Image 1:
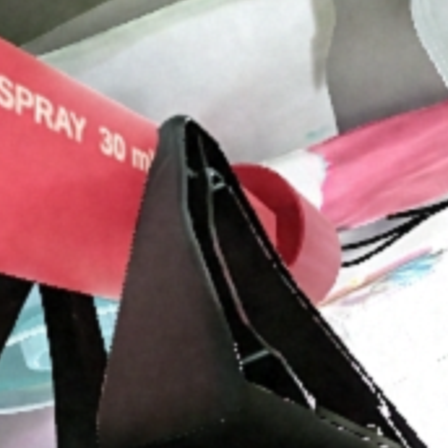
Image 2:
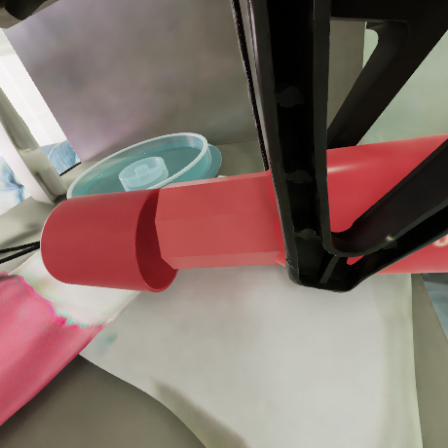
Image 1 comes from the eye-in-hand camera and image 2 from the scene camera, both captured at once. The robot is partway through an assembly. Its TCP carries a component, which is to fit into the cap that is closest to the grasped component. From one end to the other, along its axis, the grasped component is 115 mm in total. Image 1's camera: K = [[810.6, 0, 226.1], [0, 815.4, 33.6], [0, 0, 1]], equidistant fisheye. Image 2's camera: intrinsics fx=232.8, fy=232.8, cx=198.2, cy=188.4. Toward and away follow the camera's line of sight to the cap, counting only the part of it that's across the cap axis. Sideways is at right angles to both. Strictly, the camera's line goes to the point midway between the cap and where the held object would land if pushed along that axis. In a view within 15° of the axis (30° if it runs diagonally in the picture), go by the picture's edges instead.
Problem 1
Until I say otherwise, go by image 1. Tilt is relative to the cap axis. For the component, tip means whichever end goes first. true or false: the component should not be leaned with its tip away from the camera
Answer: false
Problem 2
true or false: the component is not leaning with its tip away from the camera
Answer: true
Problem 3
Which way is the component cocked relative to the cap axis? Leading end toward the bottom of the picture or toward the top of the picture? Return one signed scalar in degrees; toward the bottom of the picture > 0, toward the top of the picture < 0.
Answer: -5
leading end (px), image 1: x=226, y=245
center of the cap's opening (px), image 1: x=237, y=230
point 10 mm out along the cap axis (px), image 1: x=220, y=221
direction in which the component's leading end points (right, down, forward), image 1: [0.50, 0.39, 0.77]
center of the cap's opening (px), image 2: x=163, y=238
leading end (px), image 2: x=172, y=224
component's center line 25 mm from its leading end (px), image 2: x=247, y=218
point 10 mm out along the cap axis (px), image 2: x=191, y=237
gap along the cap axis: 3 mm
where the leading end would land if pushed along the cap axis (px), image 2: x=164, y=224
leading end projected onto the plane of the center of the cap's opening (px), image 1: x=231, y=248
